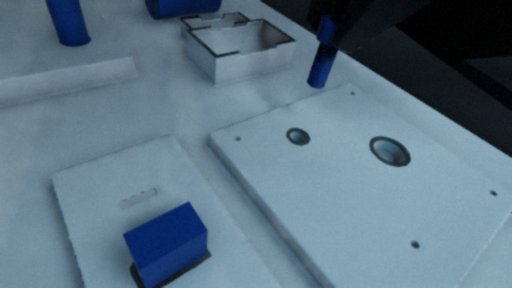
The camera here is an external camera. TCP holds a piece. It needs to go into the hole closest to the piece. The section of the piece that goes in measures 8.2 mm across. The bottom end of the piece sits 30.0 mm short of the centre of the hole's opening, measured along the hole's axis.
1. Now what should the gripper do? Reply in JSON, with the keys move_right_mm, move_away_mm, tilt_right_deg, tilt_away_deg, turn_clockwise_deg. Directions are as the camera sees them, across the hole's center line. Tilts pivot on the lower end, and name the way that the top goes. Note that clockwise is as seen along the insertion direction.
{"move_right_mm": 0.4, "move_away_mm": -3.0, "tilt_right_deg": -1, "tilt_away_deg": 0, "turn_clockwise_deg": 0}
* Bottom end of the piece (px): (315, 84)
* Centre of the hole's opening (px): (298, 136)
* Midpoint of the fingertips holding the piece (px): (330, 41)
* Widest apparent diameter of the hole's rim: 17 px
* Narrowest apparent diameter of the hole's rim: 11 px
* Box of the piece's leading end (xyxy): [306, 78, 324, 89]
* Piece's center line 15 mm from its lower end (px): (326, 53)
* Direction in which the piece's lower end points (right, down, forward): [-0.16, 0.70, 0.70]
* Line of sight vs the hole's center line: 49°
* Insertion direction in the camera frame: [-0.15, 0.70, 0.70]
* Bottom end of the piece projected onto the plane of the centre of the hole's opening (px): (298, 132)
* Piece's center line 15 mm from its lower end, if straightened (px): (326, 53)
